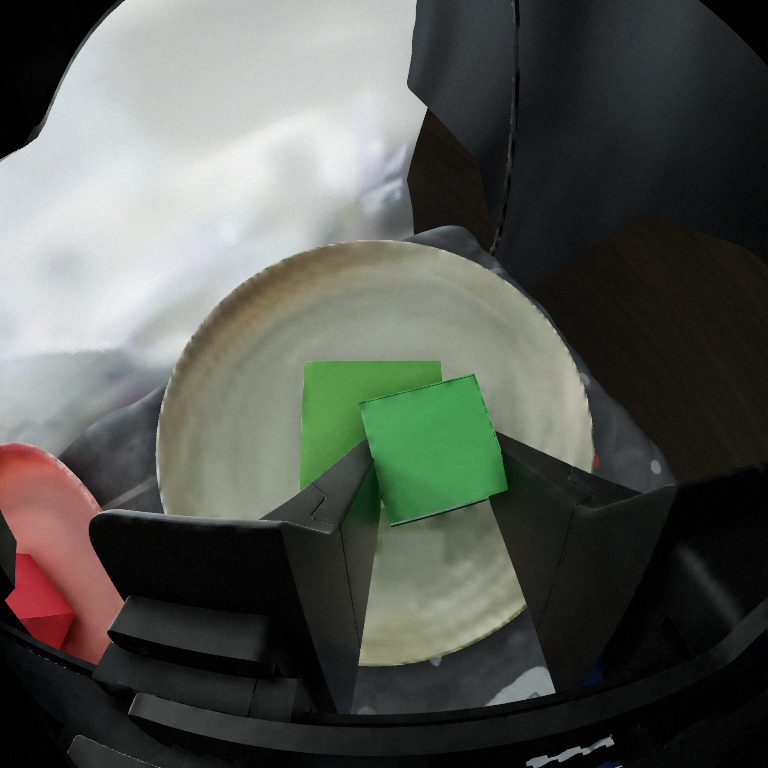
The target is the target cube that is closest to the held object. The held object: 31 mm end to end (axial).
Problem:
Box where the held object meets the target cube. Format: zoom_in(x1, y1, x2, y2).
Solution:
zoom_in(260, 300, 630, 670)
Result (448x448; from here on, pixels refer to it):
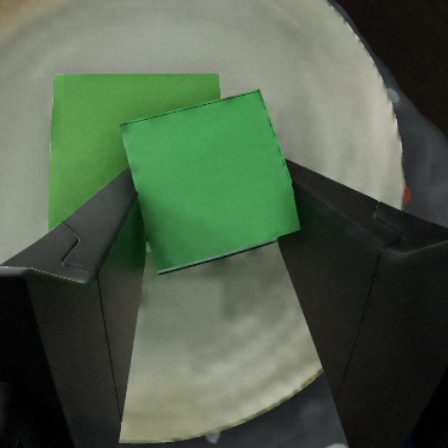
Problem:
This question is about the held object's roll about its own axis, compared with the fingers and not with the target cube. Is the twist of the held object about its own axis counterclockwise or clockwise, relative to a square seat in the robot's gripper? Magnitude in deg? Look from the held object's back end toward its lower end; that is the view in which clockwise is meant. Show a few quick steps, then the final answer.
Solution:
Across its lower end, its midline runs from (143, 218) to (257, 187)
Square in the fingers, that would run from (142, 206) to (260, 199)
So it's rolled about 12° counterclockwise
Answer: Counterclockwise, 12 degrees
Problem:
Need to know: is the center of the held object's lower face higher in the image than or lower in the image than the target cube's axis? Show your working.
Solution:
Lower end at (201, 203), target cube at (137, 153)
Gap along the axis ≈ 5.4 mm
Pushed straight on, it lands at (199, 206)
Its miss has a component of 53.4 px toward the bottom of the picture
Scale that way ≈ 3.55 px/mm
Offset = 53.4 / 3.55 = 15.0 mm
Answer: Lower
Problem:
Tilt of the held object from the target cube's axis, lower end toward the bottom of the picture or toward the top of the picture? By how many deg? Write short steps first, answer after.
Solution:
Lower end at (201, 203)
30 mm back along its center line: (212, 176)
If it were straight, that would be at (219, 177)
The difference has a component of 2.0 px toward the top of the picture
At about 4.87 px/mm, that's 2.0 / 4.87 = 0.4 mm
Its back end leans asin(0.4 / 30) = 1° that way, so its lower end points toward the bottom of the picture
Answer: Down, 1 degree
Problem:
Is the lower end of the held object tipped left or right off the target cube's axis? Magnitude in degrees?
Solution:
Right, 3 degrees
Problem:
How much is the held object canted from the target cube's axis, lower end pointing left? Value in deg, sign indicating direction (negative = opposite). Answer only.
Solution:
-3
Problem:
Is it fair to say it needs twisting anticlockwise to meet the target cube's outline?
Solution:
No
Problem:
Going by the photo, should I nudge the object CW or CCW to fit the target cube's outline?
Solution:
Nudge it 13° CW.
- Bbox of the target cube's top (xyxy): [45, 72, 229, 241]
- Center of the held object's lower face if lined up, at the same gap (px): (136, 147)
